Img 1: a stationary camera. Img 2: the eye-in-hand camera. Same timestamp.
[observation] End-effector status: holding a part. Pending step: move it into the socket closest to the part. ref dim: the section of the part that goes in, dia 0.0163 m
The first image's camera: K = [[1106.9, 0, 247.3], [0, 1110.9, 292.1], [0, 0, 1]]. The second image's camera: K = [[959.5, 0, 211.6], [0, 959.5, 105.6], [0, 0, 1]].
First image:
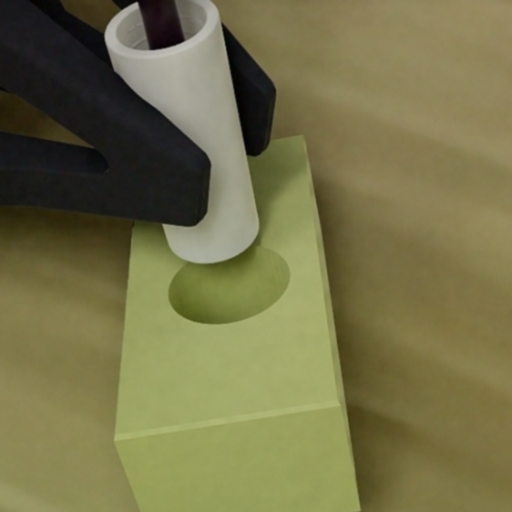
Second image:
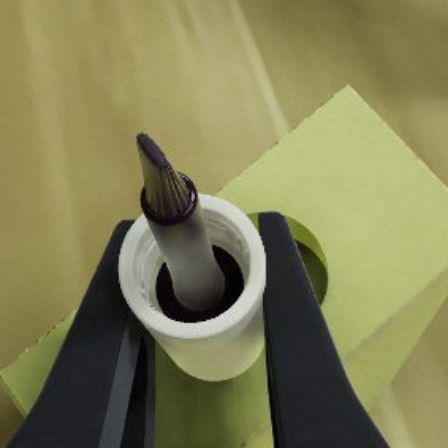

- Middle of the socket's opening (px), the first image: x=228, y=282
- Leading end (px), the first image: x=213, y=232
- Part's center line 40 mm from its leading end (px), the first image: x=162, y=27
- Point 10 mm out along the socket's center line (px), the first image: x=216, y=233
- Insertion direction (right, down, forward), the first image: [0.19, 0.76, 0.62]
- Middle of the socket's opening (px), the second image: x=263, y=275
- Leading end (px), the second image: x=215, y=328
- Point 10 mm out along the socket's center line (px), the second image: x=257, y=264
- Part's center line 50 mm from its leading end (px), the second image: x=183, y=242
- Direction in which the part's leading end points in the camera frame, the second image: [0.07, 0.39, 0.92]
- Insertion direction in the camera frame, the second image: [0.14, 0.32, 0.94]
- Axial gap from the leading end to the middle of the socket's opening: 0.28 cm
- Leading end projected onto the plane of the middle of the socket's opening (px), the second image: x=217, y=330
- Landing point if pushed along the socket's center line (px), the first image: x=216, y=245
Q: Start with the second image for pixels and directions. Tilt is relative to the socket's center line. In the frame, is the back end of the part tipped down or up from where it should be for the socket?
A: up
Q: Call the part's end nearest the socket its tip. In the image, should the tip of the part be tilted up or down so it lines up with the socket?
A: up
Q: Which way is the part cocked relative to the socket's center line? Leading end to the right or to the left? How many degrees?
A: Left, 3.9 deg
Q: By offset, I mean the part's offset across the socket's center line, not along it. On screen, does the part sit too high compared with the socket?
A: No
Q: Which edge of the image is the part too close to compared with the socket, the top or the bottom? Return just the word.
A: bottom
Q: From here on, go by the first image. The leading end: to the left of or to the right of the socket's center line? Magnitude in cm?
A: Left, 0.04 cm
